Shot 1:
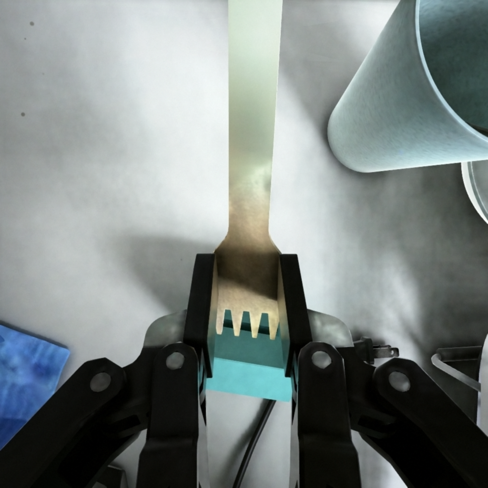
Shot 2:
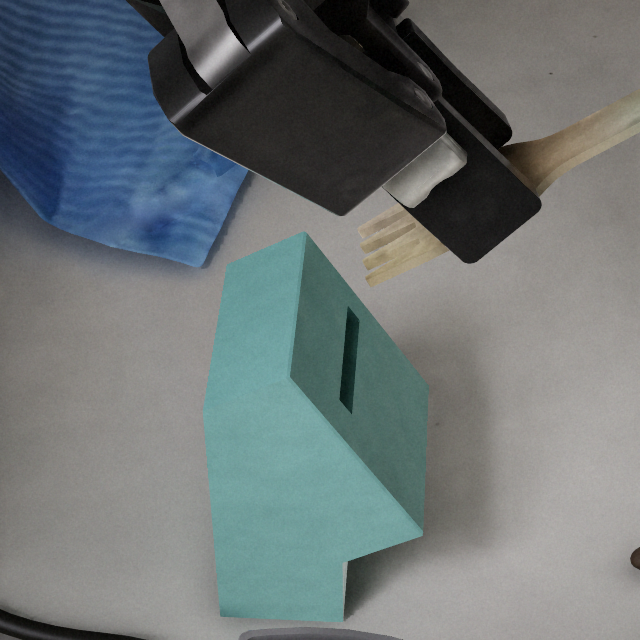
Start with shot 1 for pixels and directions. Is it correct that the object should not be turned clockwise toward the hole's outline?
Yes
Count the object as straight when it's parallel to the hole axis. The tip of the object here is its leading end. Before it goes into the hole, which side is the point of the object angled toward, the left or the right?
It's angled toward the right.
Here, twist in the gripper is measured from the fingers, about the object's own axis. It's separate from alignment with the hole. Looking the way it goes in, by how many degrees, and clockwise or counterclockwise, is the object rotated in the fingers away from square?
It's rotated 7° clockwise away from square.
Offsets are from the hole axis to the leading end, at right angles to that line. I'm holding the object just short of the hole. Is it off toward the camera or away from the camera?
It's off toward the camera.
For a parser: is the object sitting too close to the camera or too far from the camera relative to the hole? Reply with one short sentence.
It is too close to the camera.
